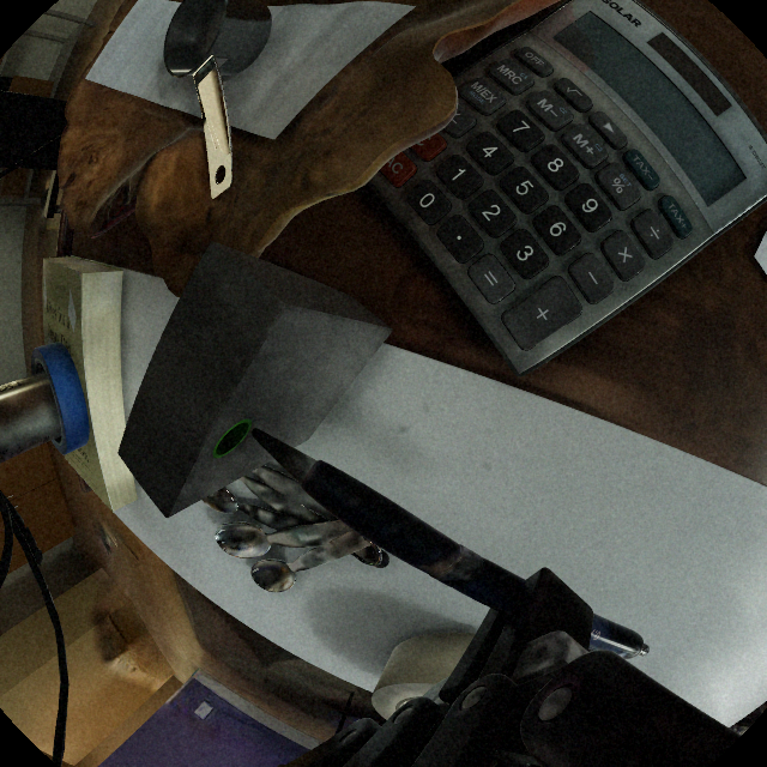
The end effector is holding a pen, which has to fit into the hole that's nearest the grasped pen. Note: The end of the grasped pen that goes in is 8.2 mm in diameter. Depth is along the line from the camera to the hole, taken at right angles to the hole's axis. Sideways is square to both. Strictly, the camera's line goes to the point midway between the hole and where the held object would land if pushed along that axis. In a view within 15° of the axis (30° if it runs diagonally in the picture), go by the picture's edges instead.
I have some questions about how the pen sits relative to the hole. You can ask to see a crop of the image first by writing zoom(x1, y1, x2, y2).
zoom(160, 340, 360, 540)
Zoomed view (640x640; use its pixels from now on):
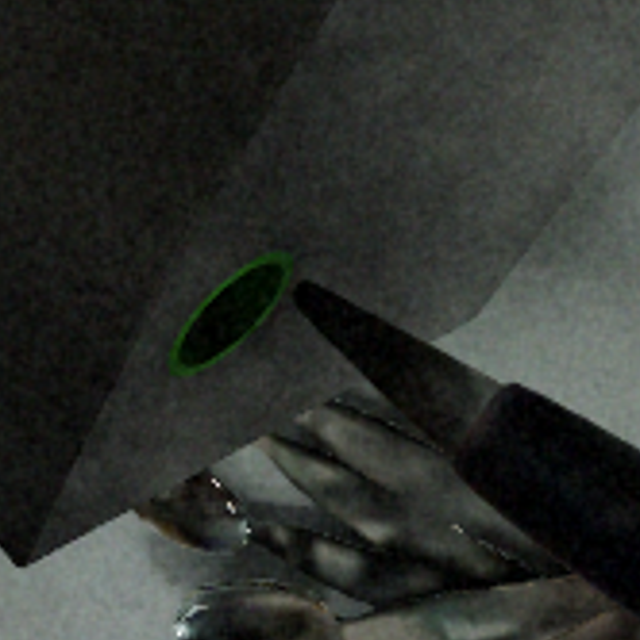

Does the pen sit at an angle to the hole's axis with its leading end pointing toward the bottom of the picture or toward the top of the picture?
Down

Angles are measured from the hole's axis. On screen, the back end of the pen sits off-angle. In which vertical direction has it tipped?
Up

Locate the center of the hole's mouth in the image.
[232, 315]

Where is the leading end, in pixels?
[295, 287]

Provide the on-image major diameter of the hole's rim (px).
141 px

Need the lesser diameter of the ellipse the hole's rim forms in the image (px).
47 px

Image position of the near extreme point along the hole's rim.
[213, 298]

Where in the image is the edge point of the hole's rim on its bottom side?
[182, 365]

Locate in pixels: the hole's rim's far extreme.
[248, 330]

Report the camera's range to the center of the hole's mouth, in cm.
8.3 cm

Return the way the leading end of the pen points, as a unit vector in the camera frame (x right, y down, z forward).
[-0.82, -0.56, 0.05]

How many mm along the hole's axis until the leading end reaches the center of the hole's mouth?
2.1 mm
